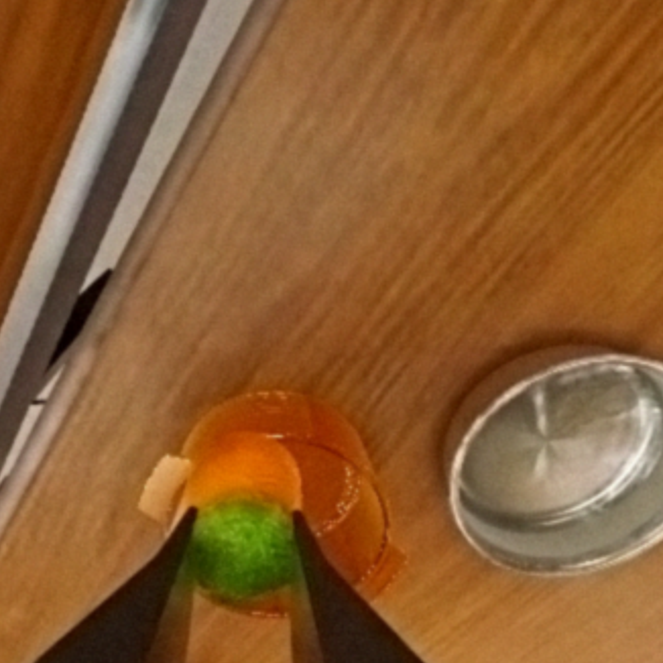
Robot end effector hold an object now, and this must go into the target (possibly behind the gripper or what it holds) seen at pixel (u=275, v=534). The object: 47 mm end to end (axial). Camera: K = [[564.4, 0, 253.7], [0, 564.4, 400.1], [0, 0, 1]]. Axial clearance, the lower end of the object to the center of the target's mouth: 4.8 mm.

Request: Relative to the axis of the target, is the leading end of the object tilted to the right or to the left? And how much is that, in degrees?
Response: 0 degrees
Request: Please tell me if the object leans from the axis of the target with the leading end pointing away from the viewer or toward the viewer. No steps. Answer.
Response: away
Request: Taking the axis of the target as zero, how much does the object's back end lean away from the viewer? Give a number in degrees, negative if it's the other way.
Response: -8
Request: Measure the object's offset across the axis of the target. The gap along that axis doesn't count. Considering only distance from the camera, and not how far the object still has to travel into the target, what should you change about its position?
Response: Move it farther from the camera
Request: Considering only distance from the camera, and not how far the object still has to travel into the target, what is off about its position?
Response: It is too close to the camera
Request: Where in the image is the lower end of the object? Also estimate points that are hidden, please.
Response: [244, 481]
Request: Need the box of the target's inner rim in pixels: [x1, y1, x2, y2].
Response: [167, 441, 383, 614]
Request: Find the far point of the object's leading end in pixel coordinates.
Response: [244, 531]
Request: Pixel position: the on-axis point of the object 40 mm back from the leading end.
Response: [240, 548]
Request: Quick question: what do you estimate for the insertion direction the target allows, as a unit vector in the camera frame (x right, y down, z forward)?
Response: [0.01, -0.44, 0.90]
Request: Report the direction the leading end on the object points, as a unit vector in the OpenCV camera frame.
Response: [0.01, -0.31, 0.95]
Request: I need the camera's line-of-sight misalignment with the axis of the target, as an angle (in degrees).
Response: 39 degrees
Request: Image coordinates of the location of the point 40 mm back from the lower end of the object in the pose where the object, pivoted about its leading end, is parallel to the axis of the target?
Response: [240, 564]
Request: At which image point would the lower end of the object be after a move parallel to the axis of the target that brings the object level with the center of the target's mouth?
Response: [244, 473]
